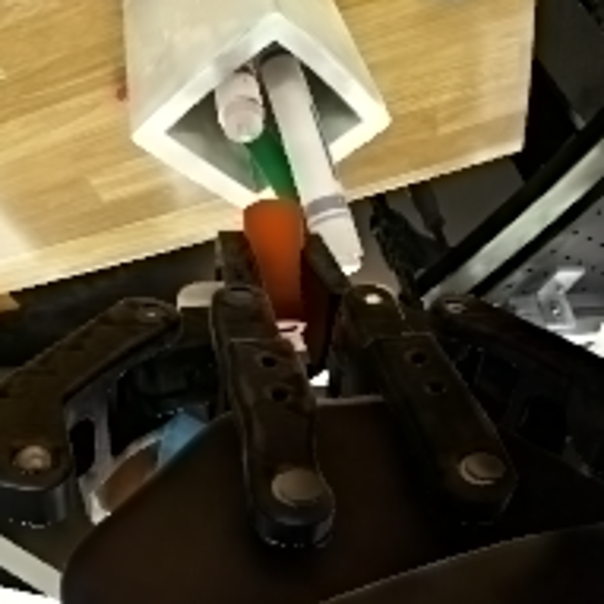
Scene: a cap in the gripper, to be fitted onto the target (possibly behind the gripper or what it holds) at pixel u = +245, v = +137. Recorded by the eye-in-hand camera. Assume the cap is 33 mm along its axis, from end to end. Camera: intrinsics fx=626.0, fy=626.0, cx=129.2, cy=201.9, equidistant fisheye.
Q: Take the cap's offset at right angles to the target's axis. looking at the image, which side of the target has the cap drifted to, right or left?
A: right
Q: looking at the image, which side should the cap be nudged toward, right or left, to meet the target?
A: left
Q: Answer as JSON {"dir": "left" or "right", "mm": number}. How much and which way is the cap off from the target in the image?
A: {"dir": "right", "mm": 2.5}
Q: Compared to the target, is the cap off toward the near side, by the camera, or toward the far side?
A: Toward the far side, 2.5 mm.
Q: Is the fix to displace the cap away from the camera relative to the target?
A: No
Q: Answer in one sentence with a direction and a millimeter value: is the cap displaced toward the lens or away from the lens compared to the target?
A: It is displaced 2.5 mm away from the lens.
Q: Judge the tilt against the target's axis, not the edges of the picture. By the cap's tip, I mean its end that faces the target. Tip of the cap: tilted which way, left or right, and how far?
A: 7° to the right
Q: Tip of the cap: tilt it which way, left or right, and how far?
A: 7° to the left
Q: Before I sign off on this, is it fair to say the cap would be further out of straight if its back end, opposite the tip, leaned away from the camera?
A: Yes
